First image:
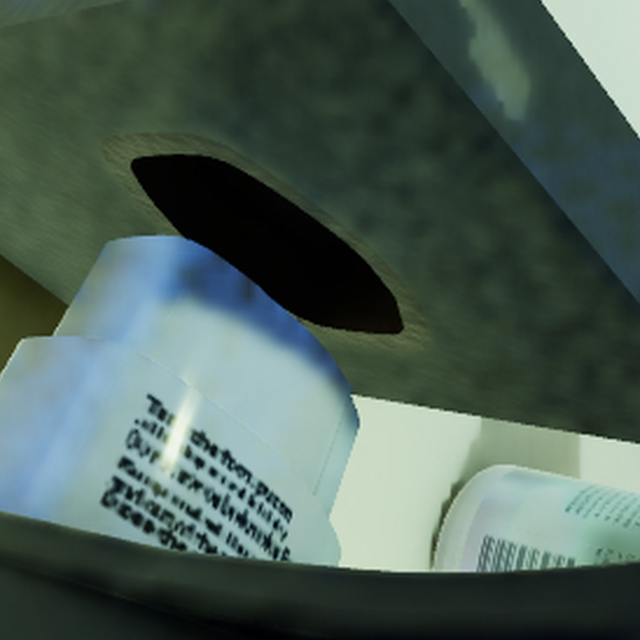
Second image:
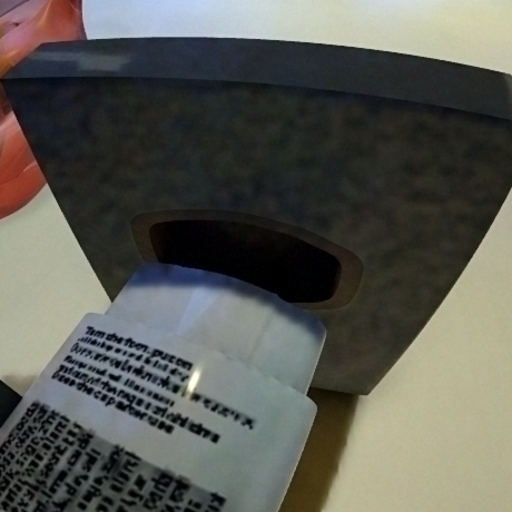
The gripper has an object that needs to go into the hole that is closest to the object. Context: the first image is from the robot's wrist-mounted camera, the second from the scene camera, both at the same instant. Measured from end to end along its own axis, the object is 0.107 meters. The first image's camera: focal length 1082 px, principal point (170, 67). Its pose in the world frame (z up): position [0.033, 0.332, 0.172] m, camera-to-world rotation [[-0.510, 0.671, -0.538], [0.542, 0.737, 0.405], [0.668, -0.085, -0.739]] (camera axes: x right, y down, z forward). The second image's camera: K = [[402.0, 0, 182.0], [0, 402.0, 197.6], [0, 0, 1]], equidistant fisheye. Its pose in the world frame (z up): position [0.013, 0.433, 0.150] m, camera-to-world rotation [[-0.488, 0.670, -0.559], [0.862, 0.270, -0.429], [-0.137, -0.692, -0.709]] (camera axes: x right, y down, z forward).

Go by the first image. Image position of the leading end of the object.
(234, 339)

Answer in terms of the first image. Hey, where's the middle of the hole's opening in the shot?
(270, 250)

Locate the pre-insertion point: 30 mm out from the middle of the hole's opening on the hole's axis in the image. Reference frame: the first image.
(173, 478)

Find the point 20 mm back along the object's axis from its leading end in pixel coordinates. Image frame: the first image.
(167, 493)

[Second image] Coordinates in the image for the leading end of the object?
(226, 314)

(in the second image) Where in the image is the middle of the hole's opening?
(242, 265)

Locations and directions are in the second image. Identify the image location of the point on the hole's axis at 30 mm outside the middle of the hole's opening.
(198, 396)

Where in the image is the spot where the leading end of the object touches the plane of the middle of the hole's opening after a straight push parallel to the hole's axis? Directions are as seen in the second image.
(242, 264)

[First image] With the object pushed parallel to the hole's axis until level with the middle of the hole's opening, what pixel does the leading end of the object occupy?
(272, 250)

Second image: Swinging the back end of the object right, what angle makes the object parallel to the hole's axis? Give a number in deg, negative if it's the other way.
7.5

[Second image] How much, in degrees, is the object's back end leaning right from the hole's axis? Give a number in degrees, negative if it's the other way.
-7.5
